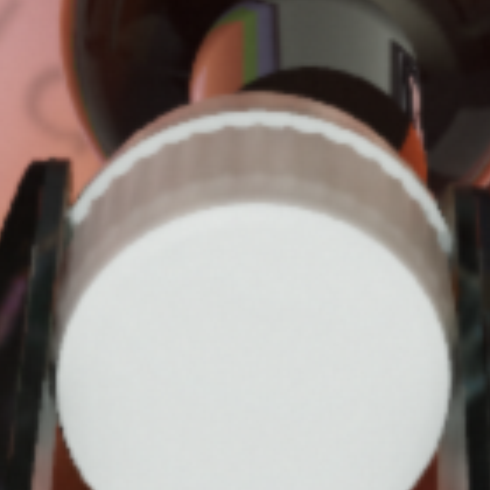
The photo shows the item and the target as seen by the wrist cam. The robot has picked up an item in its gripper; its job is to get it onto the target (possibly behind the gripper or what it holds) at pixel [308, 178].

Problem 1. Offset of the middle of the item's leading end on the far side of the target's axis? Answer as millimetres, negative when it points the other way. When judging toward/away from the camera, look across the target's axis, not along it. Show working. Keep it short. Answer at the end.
Leading end at [255, 263], target at [308, 178]
Gap along the axis ≈ 9.0 mm
Pushed straight on, it lands at [256, 203]
Its miss has a component of 23.9 px to the far side
Scale that way ≈ 15.38 px/mm
Offset = 23.9 / 15.38 = 1.6 mm
Final answer: 1.6
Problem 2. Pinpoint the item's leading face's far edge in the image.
[256, 433]
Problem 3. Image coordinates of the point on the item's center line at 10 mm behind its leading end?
[254, 342]
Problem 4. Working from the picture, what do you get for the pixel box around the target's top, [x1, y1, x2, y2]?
[190, 66, 426, 288]
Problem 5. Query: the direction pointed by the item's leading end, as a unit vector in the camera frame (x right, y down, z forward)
[-0.06, -0.23, 0.97]
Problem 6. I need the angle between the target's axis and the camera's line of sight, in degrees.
22
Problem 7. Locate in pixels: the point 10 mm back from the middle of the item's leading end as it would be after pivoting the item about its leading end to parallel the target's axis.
[253, 340]
